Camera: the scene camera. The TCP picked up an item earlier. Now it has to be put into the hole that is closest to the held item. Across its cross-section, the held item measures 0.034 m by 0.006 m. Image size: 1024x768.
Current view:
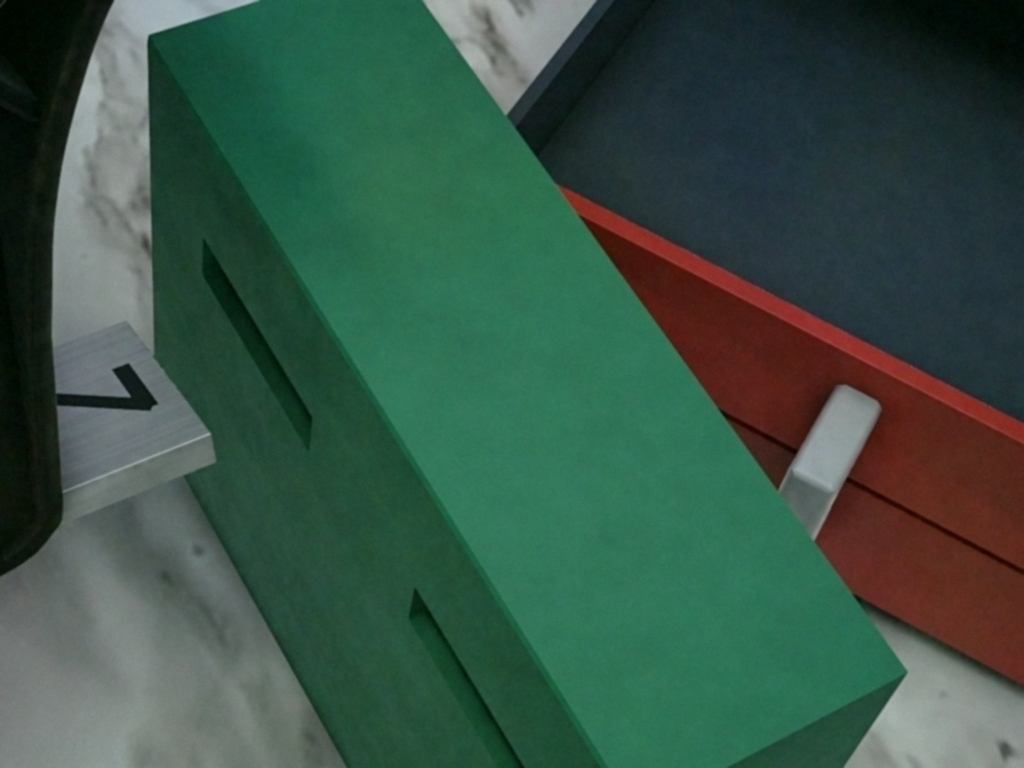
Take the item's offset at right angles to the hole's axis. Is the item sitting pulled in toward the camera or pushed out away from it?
Pushed out away from the camera, 5.5 mm.

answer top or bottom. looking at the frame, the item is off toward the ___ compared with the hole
bottom

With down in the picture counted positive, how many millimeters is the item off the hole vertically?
1.9 mm
